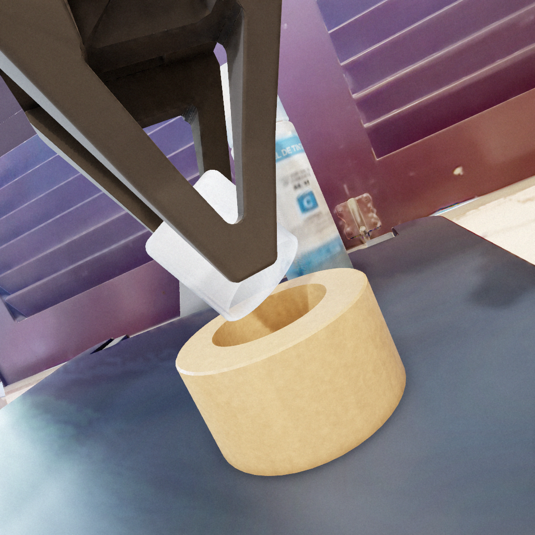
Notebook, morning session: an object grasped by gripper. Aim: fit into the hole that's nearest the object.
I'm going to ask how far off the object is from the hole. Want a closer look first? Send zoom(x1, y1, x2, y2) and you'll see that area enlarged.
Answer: zoom(180, 190, 390, 400)
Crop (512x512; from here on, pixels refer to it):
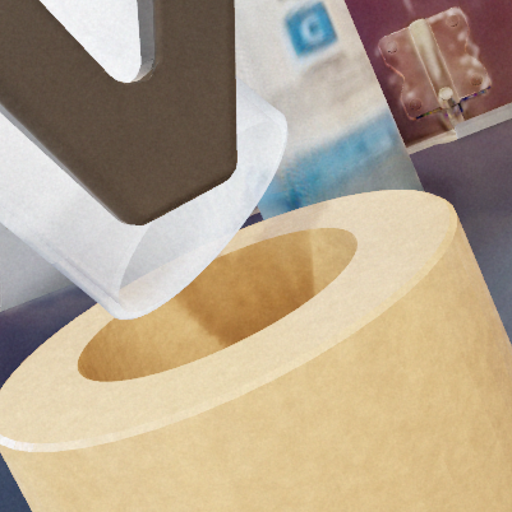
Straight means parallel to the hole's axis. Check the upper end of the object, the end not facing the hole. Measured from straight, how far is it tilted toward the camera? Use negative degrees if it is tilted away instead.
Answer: 8°
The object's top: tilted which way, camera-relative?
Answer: Toward the camera.
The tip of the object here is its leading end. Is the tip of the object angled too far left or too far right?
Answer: Too far right
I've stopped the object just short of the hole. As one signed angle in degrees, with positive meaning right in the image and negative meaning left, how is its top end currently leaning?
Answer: -24°
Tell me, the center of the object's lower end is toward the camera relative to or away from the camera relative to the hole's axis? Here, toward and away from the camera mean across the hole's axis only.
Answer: Away
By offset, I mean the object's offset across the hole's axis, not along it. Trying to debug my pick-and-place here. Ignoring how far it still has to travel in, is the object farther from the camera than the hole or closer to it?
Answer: Farther
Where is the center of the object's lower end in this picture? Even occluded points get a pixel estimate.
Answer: (197, 213)
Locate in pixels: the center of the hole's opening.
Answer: (215, 297)
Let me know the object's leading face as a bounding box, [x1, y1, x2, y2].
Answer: [111, 113, 290, 321]
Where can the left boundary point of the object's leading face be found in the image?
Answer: (111, 309)
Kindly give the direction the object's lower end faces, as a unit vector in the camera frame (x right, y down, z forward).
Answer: [0.73, 0.62, 0.28]
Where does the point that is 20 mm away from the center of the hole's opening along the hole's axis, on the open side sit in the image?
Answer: (150, 159)
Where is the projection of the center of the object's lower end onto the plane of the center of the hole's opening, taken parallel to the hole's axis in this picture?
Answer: (226, 277)
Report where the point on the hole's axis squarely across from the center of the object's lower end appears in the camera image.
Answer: (183, 230)
